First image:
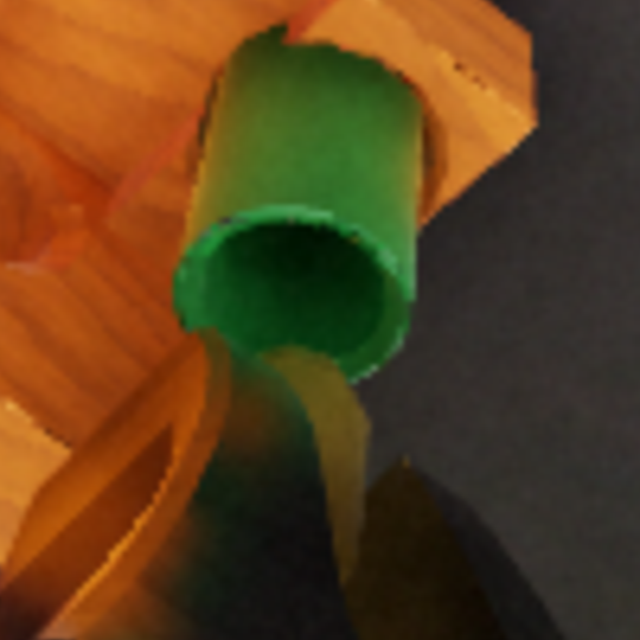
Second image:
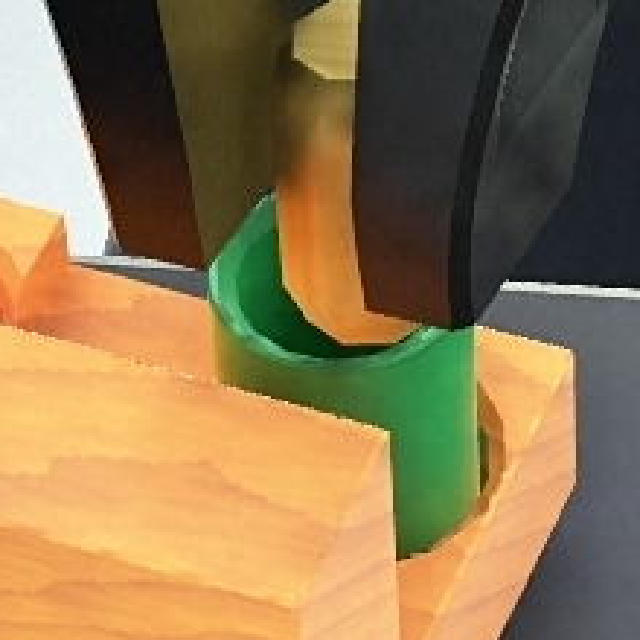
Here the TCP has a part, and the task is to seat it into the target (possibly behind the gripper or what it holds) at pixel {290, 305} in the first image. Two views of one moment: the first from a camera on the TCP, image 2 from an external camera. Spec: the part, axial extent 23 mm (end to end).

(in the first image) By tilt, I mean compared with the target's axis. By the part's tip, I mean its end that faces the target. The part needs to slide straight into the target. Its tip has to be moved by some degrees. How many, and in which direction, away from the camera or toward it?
4.4 degrees, toward the camera.

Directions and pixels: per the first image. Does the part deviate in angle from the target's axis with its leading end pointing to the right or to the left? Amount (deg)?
Left, 0.4°

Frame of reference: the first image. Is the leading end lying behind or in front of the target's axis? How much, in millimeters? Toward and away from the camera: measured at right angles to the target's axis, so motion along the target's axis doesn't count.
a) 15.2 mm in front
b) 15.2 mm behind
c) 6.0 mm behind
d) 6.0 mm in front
c
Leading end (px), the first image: (292, 388)
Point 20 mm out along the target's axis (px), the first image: (261, 494)
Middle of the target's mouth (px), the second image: (338, 270)
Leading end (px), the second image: (370, 305)
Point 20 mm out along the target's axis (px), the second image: (325, 57)
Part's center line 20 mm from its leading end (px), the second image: (356, 74)
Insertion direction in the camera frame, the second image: [0.01, 0.63, 0.77]
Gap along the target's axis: 2.5 mm
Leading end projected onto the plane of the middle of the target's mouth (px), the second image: (372, 331)
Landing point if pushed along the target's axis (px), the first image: (295, 366)
